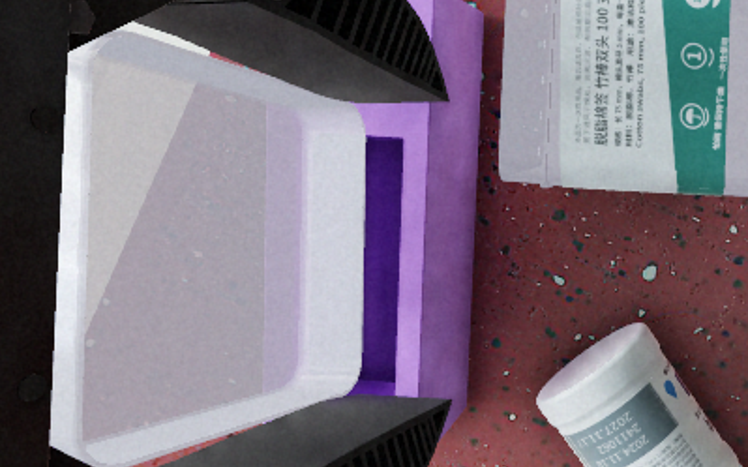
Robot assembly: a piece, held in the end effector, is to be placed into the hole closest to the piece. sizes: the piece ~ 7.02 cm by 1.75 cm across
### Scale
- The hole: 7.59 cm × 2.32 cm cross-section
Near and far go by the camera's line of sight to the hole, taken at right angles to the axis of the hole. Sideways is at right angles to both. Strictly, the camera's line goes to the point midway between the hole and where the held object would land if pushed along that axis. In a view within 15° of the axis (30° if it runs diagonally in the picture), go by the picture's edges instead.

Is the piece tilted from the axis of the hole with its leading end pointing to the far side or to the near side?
Near side

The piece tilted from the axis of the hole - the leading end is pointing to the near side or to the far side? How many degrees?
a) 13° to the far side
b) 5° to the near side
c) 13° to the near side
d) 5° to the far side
b

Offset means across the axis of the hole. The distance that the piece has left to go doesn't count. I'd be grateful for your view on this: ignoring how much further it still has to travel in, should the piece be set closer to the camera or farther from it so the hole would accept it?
farther

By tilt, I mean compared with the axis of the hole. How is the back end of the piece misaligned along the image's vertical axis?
Tilted up

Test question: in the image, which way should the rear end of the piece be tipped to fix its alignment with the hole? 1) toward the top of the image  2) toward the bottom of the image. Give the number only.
2

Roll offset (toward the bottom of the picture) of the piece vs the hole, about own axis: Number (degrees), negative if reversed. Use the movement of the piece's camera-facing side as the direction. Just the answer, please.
-5

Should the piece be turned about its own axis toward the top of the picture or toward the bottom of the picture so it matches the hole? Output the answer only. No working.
Down

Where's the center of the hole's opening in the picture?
(355, 277)

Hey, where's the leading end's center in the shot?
(332, 248)

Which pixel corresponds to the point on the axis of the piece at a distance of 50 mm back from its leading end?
(160, 248)

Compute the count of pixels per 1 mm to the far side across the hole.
3.7

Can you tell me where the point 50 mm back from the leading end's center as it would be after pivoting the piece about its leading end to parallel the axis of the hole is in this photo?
(203, 290)

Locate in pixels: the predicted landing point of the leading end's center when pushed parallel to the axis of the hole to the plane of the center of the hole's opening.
(353, 241)
